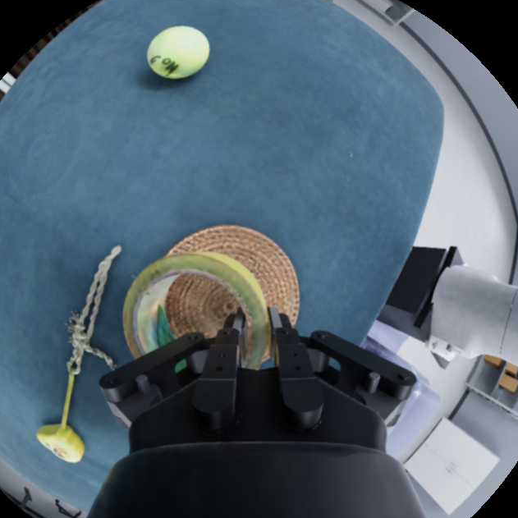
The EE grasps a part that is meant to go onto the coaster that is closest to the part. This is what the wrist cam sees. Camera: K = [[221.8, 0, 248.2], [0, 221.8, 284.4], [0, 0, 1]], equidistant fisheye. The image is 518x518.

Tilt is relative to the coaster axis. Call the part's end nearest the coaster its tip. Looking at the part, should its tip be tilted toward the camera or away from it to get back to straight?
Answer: toward

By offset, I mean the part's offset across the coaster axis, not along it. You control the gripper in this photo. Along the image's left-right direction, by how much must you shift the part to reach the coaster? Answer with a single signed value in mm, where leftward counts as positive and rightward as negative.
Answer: -19.2 mm

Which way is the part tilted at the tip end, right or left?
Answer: Right

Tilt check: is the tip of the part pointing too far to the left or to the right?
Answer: right

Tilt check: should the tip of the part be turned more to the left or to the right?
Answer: left

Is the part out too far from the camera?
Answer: No

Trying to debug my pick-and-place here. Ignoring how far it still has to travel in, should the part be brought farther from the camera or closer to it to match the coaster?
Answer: Farther
